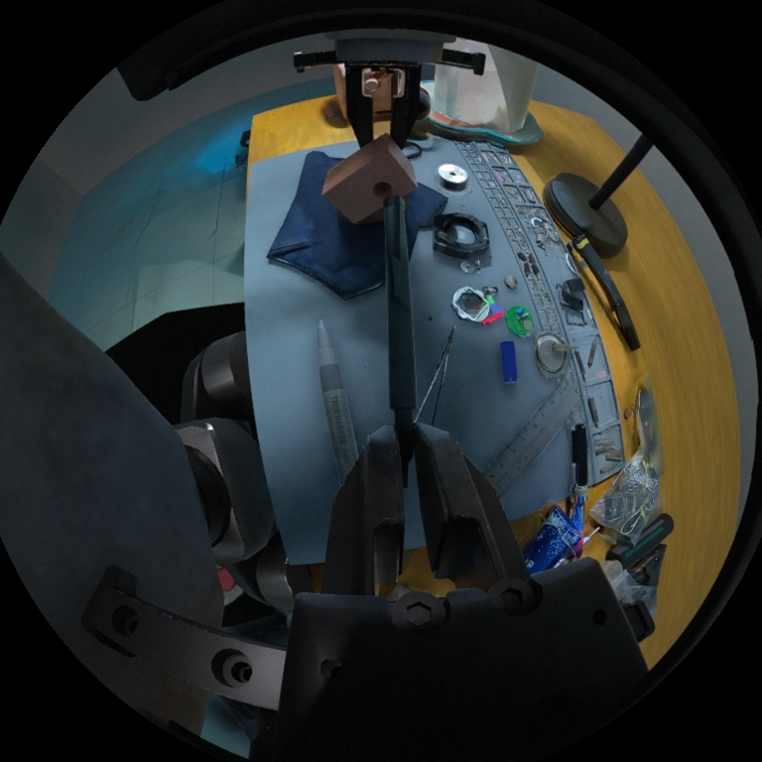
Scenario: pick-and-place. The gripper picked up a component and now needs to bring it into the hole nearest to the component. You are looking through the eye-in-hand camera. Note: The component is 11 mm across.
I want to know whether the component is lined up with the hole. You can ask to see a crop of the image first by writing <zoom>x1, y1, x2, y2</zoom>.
<zoom>330, 170, 430, 270</zoom>
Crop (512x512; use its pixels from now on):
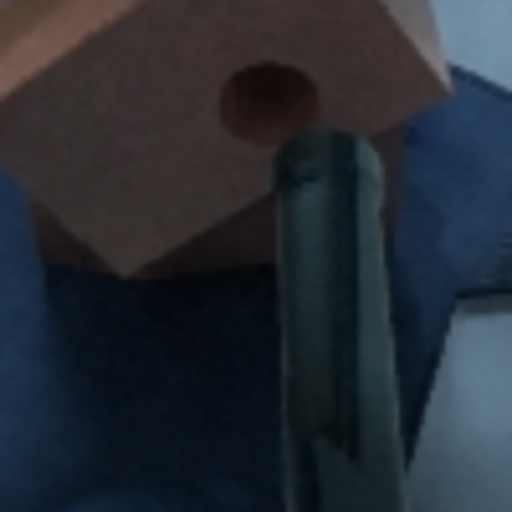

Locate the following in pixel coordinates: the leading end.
(324, 162)

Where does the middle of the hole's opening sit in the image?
(269, 105)

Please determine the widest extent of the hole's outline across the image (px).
108 px

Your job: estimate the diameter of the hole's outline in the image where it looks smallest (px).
85 px

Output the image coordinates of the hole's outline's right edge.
(324, 103)

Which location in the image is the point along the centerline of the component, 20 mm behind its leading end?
(333, 292)

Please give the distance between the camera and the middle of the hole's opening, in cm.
17.6 cm

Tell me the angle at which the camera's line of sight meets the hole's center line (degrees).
30°

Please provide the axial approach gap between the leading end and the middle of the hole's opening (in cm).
1.8 cm

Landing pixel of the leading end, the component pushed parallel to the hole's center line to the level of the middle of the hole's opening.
(317, 80)

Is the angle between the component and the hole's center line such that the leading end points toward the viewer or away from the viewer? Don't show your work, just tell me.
Toward

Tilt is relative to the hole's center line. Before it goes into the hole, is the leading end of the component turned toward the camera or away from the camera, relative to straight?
toward

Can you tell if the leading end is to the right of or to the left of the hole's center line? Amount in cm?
Right, 0.5 cm

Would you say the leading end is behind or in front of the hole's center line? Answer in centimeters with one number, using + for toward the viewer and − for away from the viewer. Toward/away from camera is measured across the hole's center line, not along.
0.3
